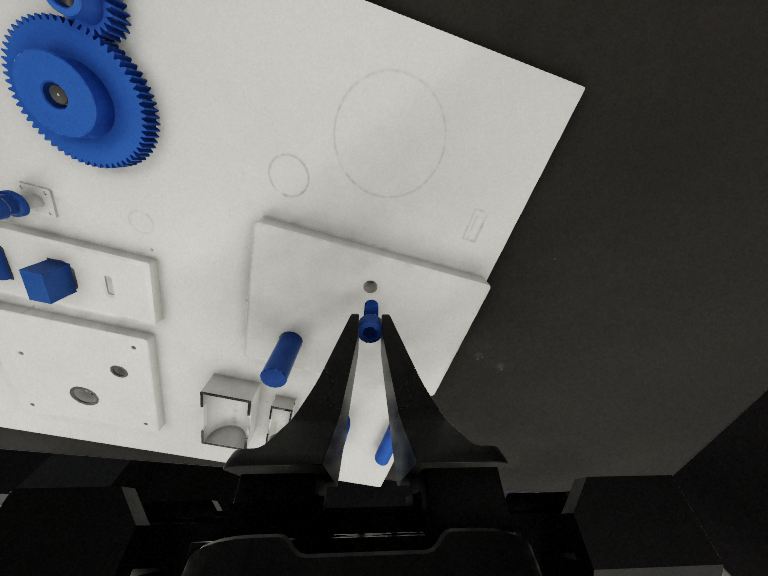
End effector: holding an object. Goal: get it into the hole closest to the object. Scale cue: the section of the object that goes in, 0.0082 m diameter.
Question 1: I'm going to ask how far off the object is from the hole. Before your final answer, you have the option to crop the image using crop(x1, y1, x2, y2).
crop(320, 240, 420, 340)
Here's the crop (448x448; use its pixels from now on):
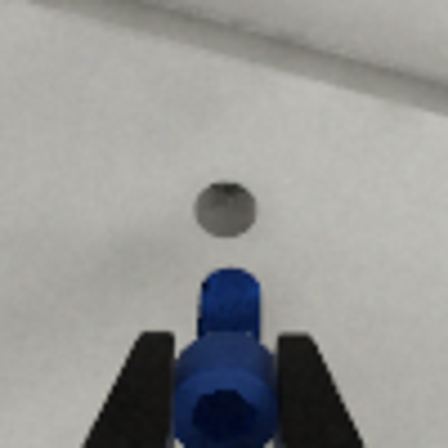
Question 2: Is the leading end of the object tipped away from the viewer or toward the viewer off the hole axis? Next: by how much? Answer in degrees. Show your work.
If it were straight, the object would be seen about 31° from end-on
It's seen about 29° from end-on
Its tail end leans 31 - 29 = 2° toward the viewer, so its leading end points away from the viewer
So: 2 deg away
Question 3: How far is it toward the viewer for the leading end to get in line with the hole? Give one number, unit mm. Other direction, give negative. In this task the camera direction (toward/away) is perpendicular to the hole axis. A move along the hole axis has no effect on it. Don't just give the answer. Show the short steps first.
Leading end at (230, 291), hole at (225, 210)
Gap along the axis ≈ 18.1 mm
Pushed straight in, it lands at (235, 227)
Its miss has a component of 15.5 px away from the viewer
Scale that way ≈ 6.11 px/mm
Offset = 15.5 / 6.11 = 2.5 mm
So: 2.5
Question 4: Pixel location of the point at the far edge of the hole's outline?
(223, 238)
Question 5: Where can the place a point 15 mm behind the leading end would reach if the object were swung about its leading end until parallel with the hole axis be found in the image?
(226, 355)
